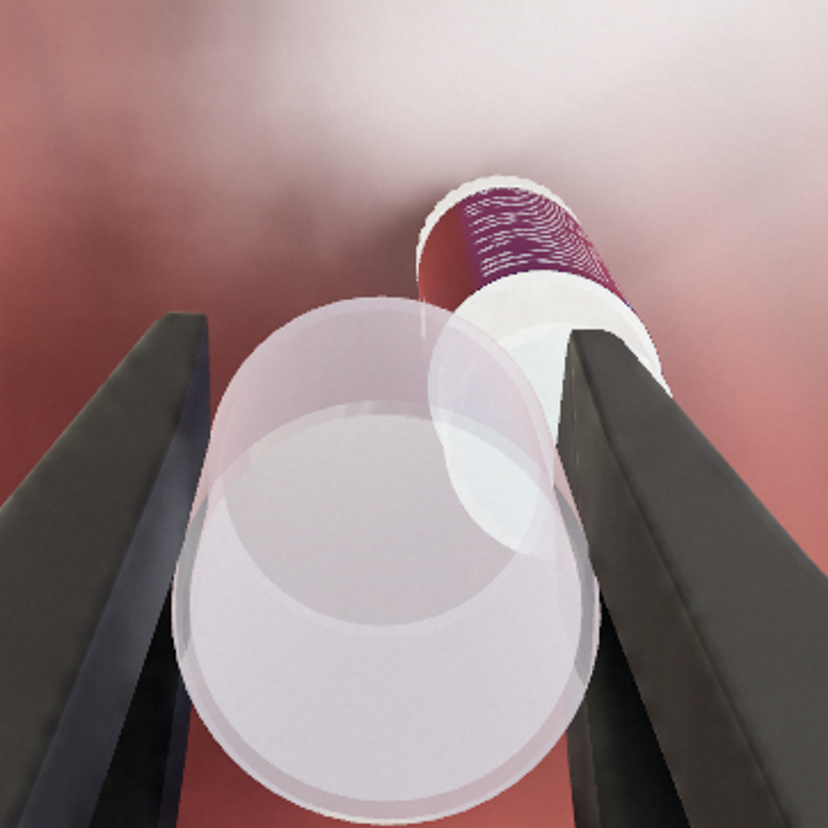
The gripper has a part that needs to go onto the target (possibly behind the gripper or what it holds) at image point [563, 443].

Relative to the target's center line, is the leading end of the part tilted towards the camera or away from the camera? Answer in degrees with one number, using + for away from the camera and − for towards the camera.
-2
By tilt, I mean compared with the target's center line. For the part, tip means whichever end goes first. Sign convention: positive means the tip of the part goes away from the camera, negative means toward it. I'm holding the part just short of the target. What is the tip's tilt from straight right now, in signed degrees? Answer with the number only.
-2
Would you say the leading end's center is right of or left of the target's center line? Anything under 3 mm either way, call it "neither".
Left
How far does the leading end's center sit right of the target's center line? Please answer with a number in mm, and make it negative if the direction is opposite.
-15
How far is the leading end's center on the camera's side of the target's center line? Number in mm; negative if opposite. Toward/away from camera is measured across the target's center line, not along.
12
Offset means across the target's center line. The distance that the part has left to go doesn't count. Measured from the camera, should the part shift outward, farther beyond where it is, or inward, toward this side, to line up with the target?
Outward
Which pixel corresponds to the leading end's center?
(380, 467)
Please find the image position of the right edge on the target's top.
(681, 423)
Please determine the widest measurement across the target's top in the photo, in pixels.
241 px
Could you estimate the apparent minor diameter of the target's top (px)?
234 px
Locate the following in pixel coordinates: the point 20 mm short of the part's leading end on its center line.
(384, 583)
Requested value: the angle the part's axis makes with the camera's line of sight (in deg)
20°
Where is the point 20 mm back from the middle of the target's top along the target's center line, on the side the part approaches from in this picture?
(587, 516)
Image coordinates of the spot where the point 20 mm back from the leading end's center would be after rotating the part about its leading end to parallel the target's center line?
(379, 571)
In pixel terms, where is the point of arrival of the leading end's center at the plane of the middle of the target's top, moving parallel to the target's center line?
(382, 339)
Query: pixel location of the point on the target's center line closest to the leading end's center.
(617, 604)
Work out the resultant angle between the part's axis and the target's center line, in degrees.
2°
